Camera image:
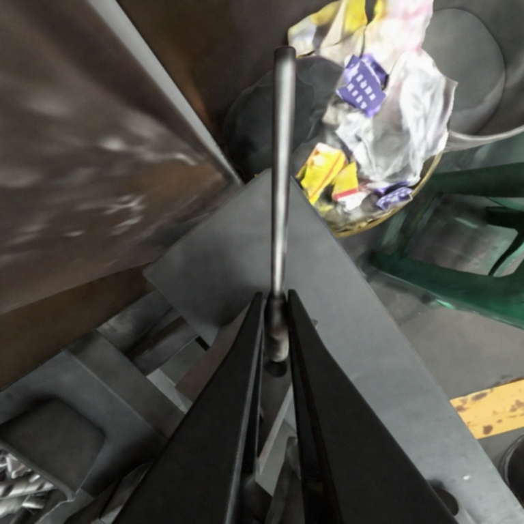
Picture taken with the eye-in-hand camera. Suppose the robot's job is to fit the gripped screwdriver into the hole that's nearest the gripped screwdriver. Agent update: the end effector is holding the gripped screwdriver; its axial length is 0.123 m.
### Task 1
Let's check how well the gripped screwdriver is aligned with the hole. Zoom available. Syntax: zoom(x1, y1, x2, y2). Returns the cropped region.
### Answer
zoom(210, 280, 350, 420)
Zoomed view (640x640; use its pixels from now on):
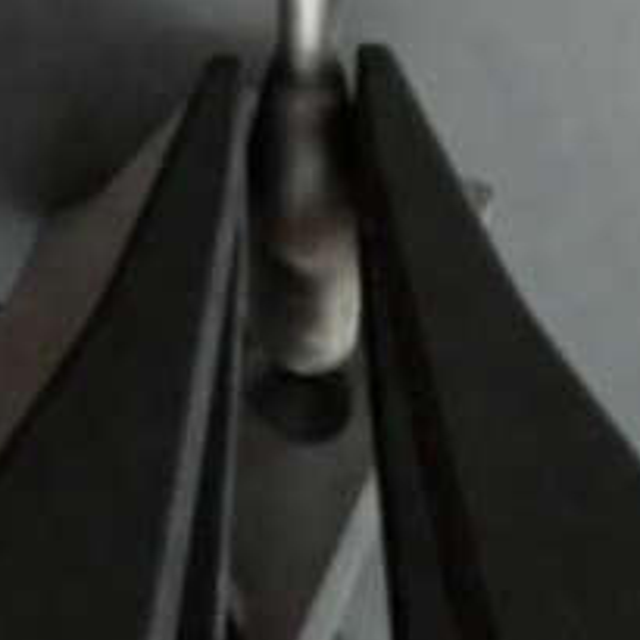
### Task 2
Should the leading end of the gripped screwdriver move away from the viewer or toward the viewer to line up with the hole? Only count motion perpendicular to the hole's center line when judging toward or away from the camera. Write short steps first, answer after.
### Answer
Leading end at (298, 323), hole at (295, 388)
Gap along the axis ≈ 6.6 mm
Pushed straight in, it lands at (298, 352)
Its miss has a component of 35.8 px away from the viewer
Scale that way ≈ 7.3 px/mm
Offset = 35.8 / 7.3 = 4.9 mm
So: Toward
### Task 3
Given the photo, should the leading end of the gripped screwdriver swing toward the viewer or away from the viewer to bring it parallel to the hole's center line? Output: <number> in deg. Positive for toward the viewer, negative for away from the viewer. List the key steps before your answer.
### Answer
Leading end at (298, 323)
50 mm back along its center line: (309, 47)
If it were straight, that would be at (308, 27)
The difference has a component of 19.4 px toward the viewer
At about 6.52 px/mm, that's 19.4 / 6.52 = 3.0 mm
Its tail end leans asin(3.0 / 50) = 3° that way, so its leading end points away from the viewer
So: 3
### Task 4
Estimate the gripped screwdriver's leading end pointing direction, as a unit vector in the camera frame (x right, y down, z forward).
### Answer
[0.02, 0.81, 0.58]
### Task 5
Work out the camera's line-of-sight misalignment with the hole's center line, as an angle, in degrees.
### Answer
29°
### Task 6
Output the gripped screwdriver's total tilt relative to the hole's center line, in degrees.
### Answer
3°
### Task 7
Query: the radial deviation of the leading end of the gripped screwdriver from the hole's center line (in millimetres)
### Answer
4.9 mm
